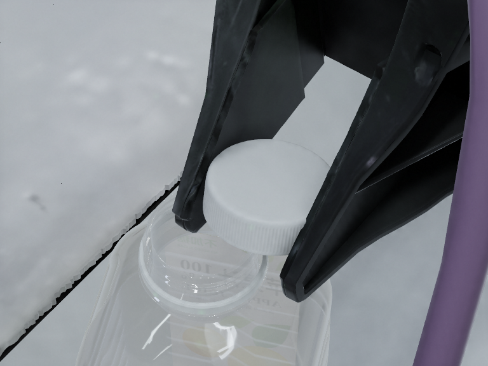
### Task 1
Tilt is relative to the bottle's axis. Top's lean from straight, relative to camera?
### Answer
12.9° away from the camera.

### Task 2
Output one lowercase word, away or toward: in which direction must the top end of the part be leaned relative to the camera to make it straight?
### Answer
toward

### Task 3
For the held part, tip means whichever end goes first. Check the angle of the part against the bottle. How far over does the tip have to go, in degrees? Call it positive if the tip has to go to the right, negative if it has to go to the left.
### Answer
+5.0°

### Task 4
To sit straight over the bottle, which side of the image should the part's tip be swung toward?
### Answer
Right

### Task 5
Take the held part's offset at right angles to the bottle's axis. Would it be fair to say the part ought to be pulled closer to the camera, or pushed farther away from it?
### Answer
pushed

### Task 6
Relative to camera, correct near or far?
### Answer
Far

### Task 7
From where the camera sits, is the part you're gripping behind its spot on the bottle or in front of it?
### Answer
In front

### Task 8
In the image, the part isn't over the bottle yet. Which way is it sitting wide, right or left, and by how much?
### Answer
Right, 20 mm

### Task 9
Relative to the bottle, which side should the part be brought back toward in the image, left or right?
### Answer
Left

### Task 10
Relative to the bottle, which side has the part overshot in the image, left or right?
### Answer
Right
